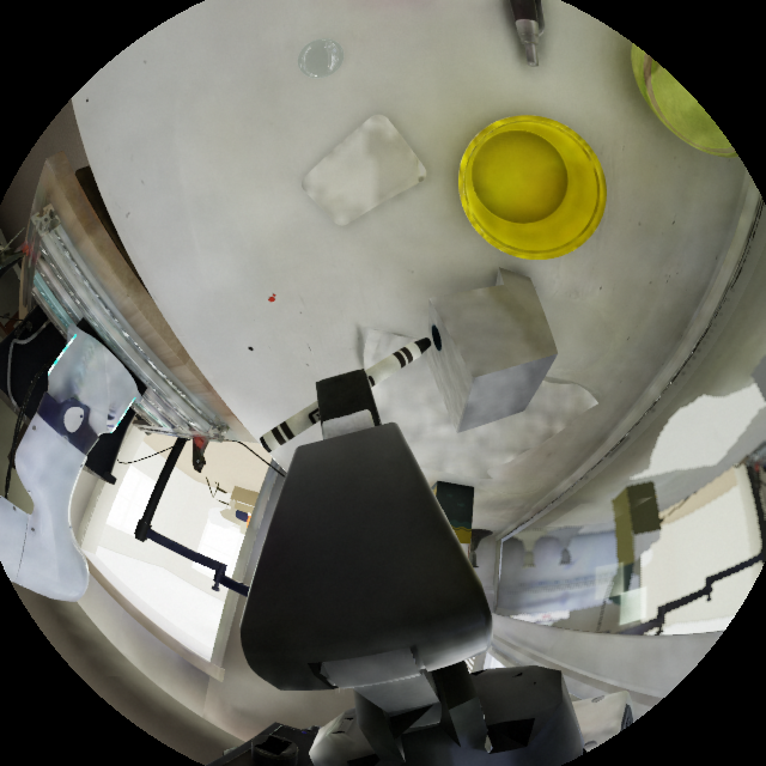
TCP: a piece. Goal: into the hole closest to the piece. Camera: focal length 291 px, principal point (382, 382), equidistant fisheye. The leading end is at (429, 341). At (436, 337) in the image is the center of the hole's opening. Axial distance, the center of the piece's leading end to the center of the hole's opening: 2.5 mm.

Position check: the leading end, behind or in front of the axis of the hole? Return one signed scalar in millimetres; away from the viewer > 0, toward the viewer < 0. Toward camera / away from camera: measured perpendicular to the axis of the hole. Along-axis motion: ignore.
+5.1
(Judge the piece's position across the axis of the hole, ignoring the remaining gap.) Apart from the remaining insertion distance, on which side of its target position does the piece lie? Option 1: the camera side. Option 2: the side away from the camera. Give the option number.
2
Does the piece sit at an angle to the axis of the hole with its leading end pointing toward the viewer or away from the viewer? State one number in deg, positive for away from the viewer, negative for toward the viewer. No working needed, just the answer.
+16
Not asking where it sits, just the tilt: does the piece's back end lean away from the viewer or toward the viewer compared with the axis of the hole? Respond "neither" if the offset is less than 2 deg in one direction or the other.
toward
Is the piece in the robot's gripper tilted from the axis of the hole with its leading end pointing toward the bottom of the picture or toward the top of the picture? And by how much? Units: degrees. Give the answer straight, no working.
16 deg up
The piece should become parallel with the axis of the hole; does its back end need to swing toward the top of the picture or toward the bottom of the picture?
up
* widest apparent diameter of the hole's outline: 27 px
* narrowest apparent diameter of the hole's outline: 8 px
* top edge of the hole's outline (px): (433, 324)
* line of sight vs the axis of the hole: 74 deg
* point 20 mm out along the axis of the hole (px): (395, 348)
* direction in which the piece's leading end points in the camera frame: [0.80, -0.52, 0.31]
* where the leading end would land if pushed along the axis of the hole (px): (433, 339)
